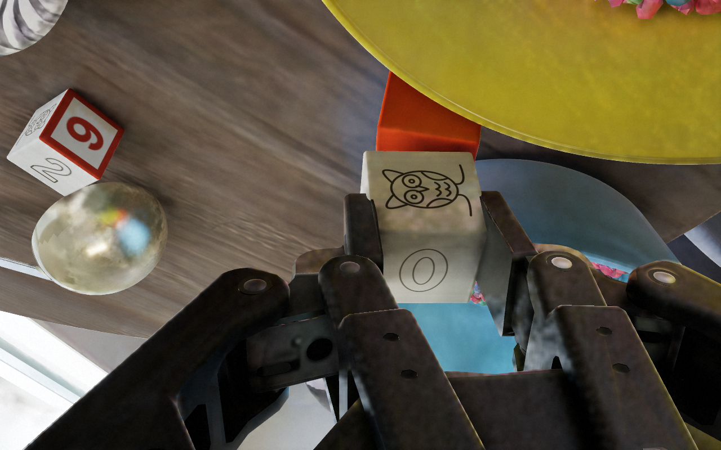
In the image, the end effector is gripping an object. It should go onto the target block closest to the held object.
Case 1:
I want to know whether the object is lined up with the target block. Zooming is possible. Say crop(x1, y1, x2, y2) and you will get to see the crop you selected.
crop(290, 100, 530, 340)
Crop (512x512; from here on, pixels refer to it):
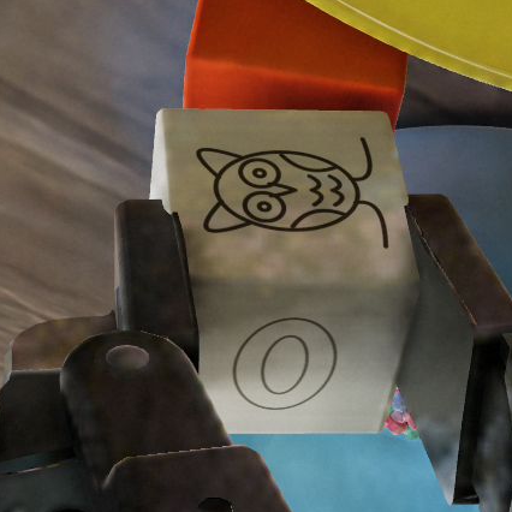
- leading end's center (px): (259, 189)
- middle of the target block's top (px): (283, 146)
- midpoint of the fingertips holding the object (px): (273, 269)
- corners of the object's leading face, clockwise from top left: (156, 104), (389, 107), (350, 263), (143, 263)
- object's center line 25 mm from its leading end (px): (280, 335)
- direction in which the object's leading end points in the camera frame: [-0.05, -0.75, 0.66]
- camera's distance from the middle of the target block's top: 19.2 cm
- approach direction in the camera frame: [0.17, -0.81, 0.56]
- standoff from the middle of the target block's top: 8.0 mm
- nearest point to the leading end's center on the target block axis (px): (276, 192)
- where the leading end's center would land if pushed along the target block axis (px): (267, 143)
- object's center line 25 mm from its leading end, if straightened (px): (234, 346)
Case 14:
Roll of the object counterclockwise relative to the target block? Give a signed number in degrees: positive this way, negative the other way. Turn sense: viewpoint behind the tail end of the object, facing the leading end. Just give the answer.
-1
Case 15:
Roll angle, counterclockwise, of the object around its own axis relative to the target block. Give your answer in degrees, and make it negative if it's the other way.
-1
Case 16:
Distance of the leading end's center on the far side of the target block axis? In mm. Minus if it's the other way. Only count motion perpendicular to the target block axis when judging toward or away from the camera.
0.0
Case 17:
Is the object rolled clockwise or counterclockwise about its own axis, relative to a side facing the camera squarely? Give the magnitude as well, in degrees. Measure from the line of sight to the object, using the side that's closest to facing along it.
clockwise, 12°
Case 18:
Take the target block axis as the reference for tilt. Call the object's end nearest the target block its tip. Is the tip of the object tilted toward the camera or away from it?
away
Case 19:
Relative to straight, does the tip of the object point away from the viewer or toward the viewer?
away
